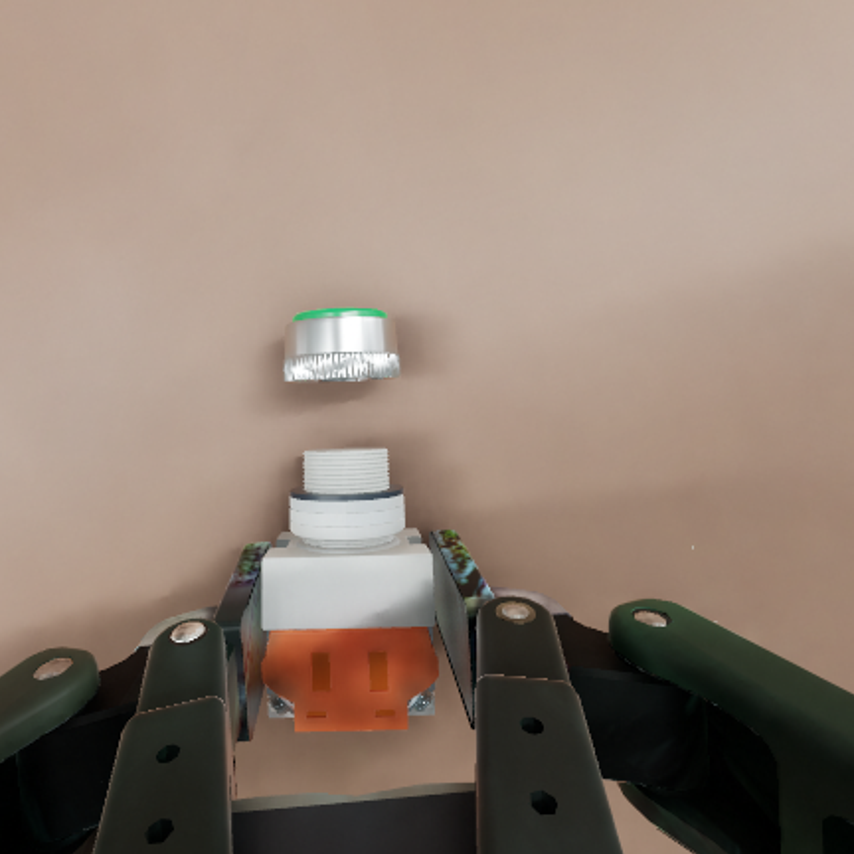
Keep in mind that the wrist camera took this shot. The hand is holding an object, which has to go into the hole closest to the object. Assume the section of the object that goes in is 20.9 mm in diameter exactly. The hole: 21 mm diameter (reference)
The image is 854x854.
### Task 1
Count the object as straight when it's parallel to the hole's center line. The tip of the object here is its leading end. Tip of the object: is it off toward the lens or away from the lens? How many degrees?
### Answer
Away from the lens, 4°

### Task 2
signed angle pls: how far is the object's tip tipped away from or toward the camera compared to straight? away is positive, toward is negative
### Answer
+4°

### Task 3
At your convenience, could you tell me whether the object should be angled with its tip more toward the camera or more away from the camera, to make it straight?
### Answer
Toward
